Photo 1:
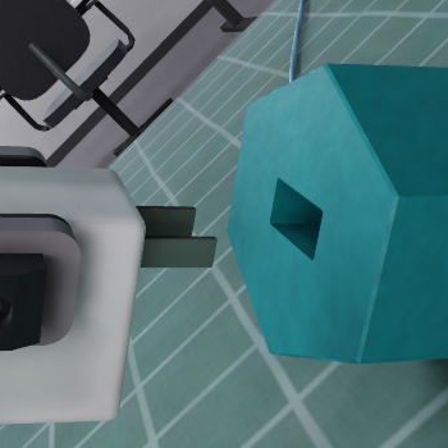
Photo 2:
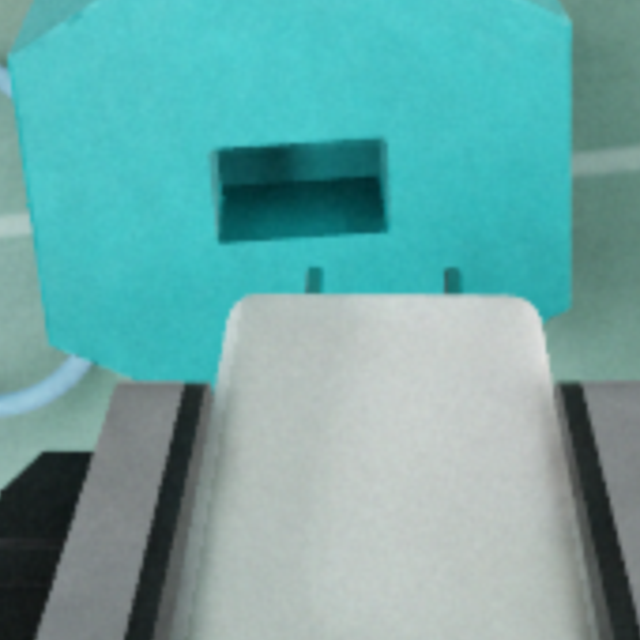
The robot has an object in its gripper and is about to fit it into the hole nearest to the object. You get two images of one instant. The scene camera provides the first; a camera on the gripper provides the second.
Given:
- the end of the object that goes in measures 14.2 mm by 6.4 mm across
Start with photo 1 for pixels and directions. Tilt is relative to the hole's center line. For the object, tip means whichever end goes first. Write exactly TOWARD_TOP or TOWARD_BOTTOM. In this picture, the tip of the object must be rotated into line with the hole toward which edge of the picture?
TOWARD_TOP
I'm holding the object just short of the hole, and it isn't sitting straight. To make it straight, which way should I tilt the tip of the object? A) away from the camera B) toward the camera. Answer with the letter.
A
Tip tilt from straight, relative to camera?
4° toward the camera.
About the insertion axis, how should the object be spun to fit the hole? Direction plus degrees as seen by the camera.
CCW 3°
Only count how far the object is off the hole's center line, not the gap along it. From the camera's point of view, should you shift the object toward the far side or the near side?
The far side
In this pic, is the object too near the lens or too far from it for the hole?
Too near
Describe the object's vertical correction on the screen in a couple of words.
Move it up
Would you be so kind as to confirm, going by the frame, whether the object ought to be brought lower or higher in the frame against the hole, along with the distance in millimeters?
Higher, 3.5 mm
